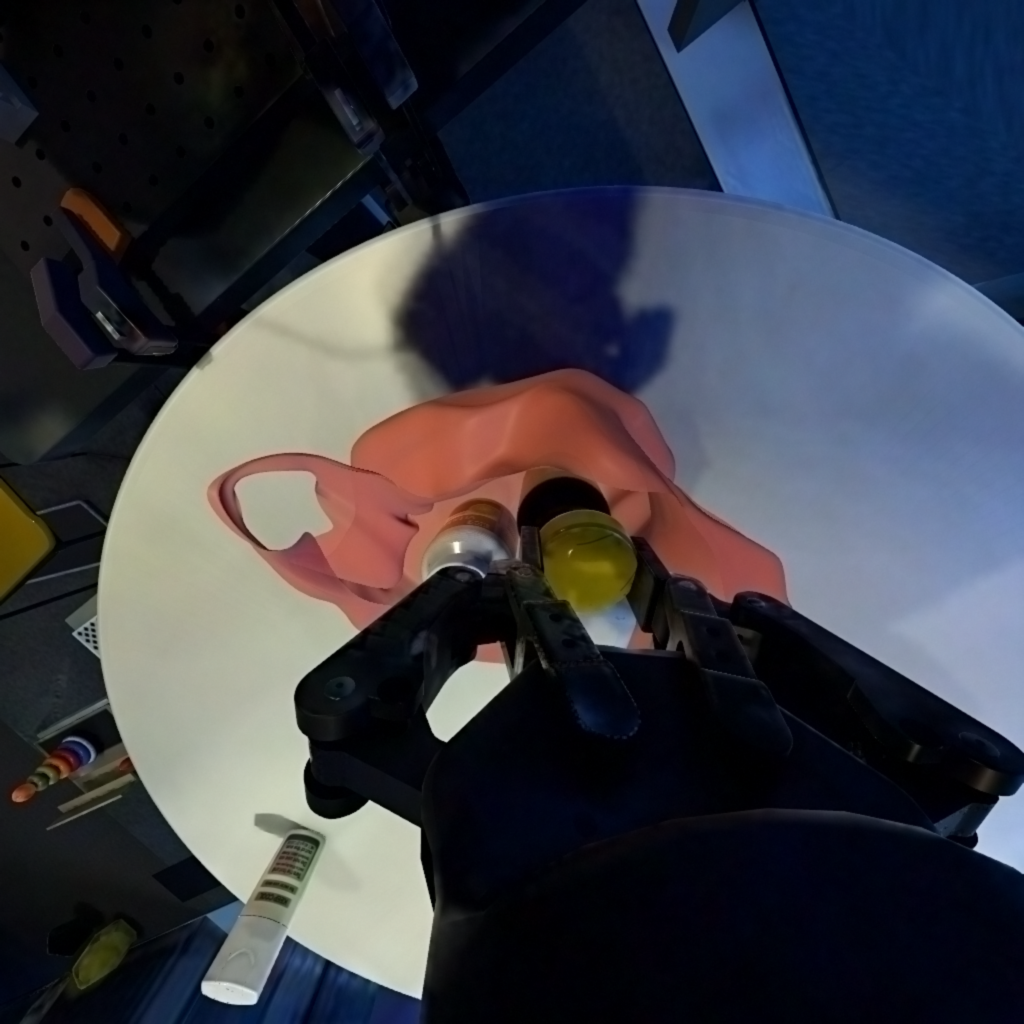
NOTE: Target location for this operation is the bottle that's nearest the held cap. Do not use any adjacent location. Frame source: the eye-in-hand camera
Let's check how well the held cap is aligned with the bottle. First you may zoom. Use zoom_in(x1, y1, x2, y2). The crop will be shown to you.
zoom_in(470, 420, 660, 610)
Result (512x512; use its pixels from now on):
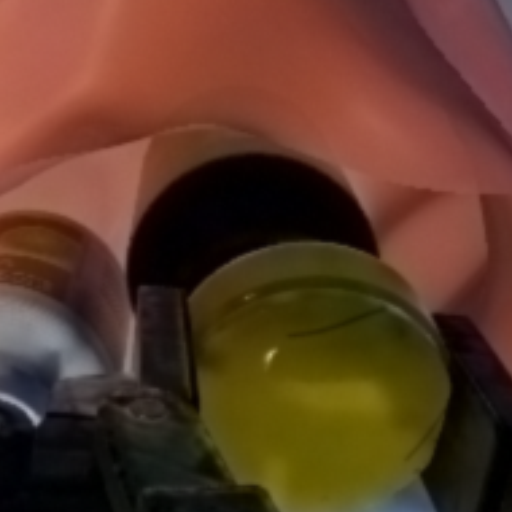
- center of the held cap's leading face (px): (299, 357)
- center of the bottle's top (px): (259, 329)
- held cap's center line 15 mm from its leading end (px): (312, 418)
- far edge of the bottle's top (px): (276, 410)
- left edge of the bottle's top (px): (169, 345)
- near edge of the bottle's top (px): (242, 243)
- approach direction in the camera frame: [0.07, -0.32, 0.95]
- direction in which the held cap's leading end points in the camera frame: [0.03, -0.48, 0.88]
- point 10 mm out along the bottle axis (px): (263, 352)
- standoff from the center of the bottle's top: 23 mm
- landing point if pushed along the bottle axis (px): (286, 302)
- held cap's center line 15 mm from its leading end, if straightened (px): (309, 401)
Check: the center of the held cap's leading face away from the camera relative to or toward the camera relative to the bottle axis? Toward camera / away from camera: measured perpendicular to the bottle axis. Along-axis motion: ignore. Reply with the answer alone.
toward
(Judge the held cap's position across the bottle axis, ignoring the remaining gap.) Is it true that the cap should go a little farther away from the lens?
Yes
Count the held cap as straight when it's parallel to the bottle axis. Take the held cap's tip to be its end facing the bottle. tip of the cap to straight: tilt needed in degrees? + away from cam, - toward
+11°
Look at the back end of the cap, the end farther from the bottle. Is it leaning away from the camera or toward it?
Away
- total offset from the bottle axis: 7 mm
